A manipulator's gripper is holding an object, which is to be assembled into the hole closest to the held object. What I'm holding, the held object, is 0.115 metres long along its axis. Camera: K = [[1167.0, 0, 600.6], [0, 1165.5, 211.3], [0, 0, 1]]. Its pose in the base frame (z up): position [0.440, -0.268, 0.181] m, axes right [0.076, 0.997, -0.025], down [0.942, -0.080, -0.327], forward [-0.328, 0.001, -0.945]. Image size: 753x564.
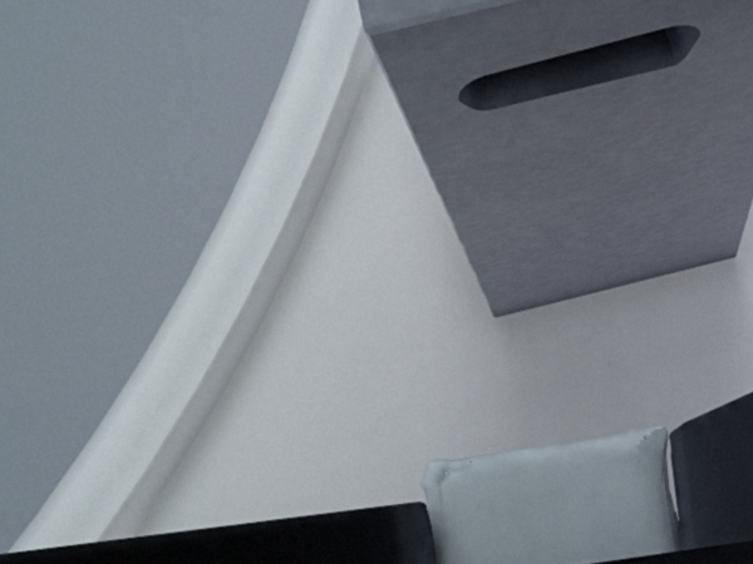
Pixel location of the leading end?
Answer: (543, 440)

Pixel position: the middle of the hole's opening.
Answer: (579, 69)

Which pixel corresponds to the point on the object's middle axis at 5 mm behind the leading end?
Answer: (549, 496)

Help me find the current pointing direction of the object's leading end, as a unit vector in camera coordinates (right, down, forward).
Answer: [-0.13, -0.91, 0.40]

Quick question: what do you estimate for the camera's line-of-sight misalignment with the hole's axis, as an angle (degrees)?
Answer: 64.1

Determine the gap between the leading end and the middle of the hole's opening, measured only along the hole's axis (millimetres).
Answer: 33.7

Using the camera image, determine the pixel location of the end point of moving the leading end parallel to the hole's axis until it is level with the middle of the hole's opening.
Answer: (464, 109)

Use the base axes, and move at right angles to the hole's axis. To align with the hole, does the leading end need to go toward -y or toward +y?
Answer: +y

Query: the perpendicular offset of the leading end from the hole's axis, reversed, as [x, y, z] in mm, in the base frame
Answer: [-2.1, 11.7, 2.7]

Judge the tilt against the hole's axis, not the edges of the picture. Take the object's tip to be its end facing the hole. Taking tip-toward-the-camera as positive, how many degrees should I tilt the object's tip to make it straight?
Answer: 4.4 degrees

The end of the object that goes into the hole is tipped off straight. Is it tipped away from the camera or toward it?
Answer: away

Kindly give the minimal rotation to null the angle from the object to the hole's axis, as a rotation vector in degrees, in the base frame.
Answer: [-1, 4, 6]

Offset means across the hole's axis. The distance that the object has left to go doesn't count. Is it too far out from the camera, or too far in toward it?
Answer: Too far out from the camera, 2.4 mm.

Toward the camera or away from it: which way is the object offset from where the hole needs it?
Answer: Away

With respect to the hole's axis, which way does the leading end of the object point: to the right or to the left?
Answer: Right

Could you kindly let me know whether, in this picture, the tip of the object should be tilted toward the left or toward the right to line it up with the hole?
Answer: The tip should be tilted toward the left.

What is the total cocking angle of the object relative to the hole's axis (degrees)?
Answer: 7.7
